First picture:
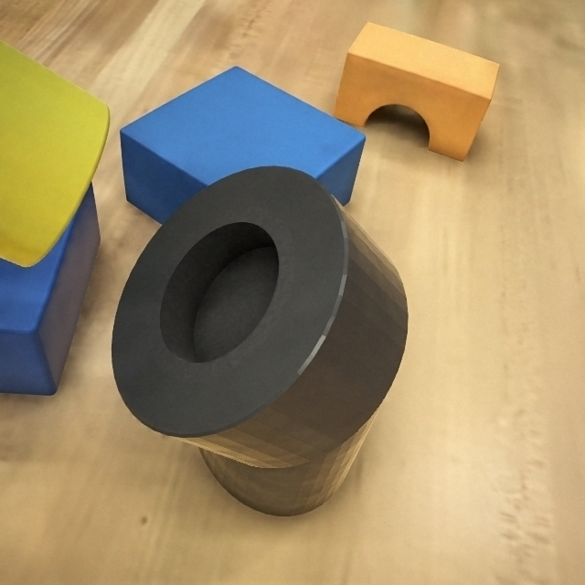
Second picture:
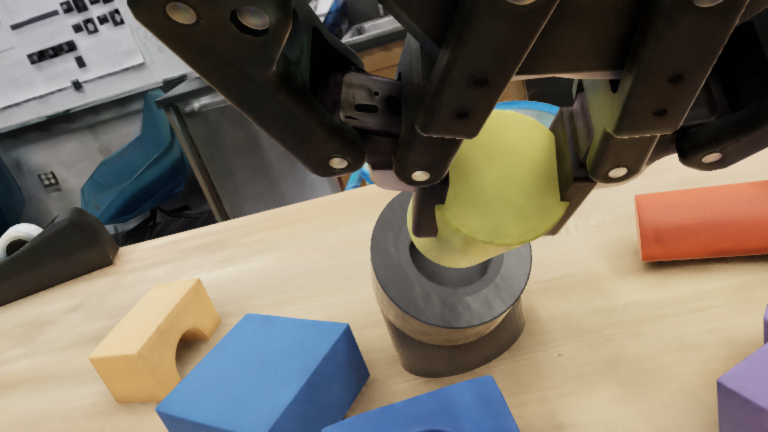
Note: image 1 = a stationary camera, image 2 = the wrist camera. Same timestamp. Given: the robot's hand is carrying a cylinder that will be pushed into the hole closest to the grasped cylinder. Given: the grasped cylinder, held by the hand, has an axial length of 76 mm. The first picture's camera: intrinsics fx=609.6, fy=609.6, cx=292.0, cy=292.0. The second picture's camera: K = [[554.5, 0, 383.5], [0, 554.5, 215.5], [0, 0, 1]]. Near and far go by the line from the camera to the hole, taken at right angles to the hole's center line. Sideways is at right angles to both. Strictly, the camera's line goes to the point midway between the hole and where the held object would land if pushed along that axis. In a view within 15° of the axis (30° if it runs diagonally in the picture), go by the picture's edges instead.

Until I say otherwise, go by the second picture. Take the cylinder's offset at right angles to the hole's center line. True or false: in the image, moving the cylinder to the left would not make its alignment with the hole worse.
False
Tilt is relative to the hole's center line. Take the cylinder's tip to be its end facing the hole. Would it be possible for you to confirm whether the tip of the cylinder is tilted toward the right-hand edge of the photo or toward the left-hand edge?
It is tilted toward the left-hand edge.
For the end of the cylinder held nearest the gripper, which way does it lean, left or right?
right
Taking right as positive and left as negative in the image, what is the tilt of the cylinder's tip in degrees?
-6°
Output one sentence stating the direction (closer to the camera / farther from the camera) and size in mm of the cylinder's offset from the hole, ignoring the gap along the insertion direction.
The cylinder is 7 mm closer to the camera.
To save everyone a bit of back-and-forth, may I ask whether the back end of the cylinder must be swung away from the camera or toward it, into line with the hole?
Away
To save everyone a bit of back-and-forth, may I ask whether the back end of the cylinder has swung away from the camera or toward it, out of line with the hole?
Toward
